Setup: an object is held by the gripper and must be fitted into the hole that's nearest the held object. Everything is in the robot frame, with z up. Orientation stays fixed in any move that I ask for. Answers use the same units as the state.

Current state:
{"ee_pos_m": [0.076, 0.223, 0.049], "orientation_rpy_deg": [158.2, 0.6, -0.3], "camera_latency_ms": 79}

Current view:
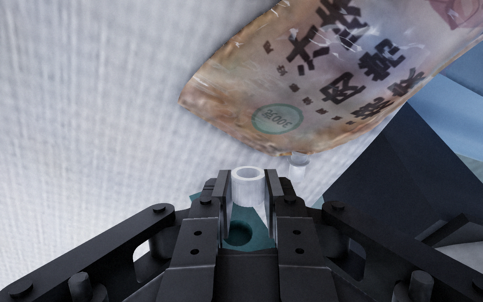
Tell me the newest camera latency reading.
79 ms
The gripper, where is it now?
[0.076, 0.223, 0.049]
